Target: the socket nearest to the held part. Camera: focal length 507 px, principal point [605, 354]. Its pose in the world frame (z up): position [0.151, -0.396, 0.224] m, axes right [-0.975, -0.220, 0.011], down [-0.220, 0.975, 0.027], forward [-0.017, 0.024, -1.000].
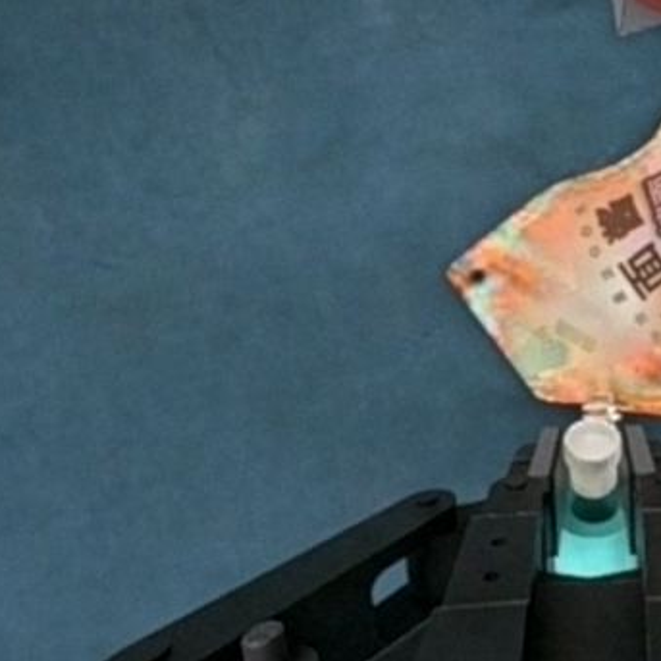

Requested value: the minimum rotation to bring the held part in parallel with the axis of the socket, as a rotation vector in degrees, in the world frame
[13, 3, 0]
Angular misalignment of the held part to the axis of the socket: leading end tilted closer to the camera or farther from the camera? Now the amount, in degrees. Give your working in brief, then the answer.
Leading end at [593, 479]
10 mm back along its center line: [592, 459]
If it were straight, that would be at [593, 454]
The difference has a component of 4.5 px closer to the camera
At about 1.96 px/mm, that's 4.5 / 1.96 = 2.3 mm
Its back end leans asin(2.3 / 10) = 13° that way, so its leading end points farther from the camera
So: farther, 13°
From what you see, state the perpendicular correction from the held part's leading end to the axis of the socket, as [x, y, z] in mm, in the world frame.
[-0.4, 1.2, 2.9]
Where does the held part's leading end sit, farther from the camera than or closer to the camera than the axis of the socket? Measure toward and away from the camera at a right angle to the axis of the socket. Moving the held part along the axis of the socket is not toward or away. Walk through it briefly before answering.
Leading end at [593, 479], socket at [594, 506]
Gap along the axis ≈ 8.3 mm
Pushed straight in, it lands at [594, 499]
Its miss has a component of 6.6 px farther from the camera
Scale that way ≈ 2.13 px/mm
Offset = 6.6 / 2.13 = 3.1 mm
So: farther
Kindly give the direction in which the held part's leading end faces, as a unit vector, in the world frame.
[-0.19, 0.77, -0.60]
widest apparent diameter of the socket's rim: 48 px
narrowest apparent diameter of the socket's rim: 33 px
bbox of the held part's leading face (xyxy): [570, 461, 616, 498]
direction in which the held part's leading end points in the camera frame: [0.01, 0.78, 0.62]
